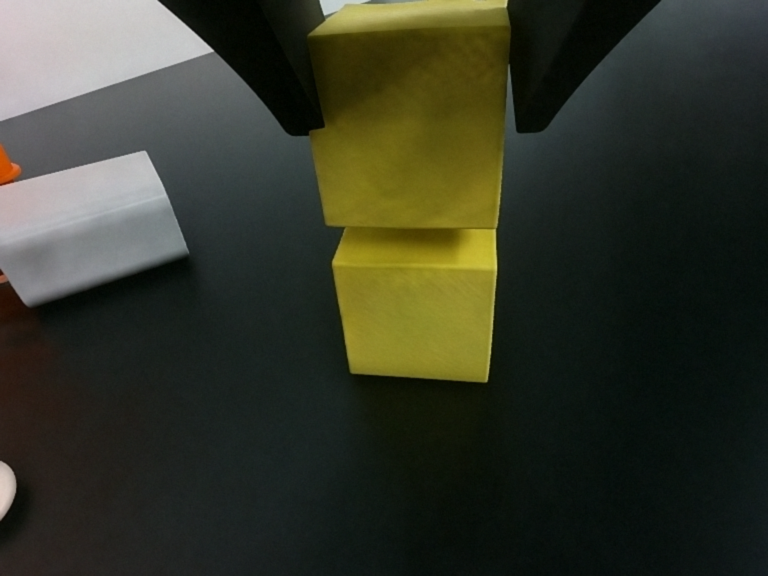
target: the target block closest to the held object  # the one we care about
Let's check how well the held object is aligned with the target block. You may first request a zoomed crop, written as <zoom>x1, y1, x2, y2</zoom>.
<zoom>210, 0, 620, 410</zoom>
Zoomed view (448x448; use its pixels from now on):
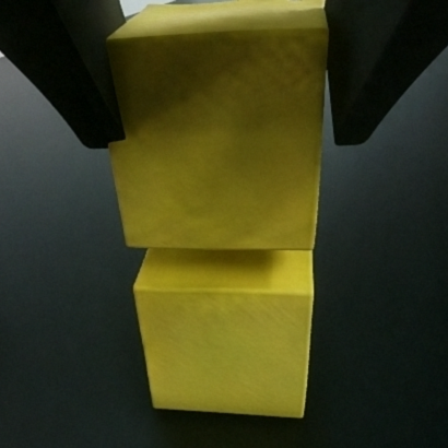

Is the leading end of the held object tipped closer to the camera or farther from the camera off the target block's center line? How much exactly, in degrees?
0°

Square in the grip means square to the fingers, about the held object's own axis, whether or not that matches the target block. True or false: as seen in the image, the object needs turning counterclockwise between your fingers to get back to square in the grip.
True

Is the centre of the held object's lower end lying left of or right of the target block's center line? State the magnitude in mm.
0.1 mm right

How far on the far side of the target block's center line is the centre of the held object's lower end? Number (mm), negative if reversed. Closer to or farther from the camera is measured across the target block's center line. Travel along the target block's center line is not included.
-0.3

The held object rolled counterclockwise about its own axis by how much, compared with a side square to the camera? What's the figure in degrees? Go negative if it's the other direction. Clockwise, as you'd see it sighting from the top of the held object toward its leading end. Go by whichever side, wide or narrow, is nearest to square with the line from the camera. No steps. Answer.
-7
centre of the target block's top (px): (228, 242)
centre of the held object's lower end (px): (227, 207)
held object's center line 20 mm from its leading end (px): (224, 104)
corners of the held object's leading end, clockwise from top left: (162, 173), (312, 172), (316, 253), (124, 249)
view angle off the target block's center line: 60°
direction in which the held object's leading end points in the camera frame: [0.07, 0.80, 0.60]
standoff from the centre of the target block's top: 8.1 mm
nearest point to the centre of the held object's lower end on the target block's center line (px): (227, 206)
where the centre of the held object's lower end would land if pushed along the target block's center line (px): (228, 242)
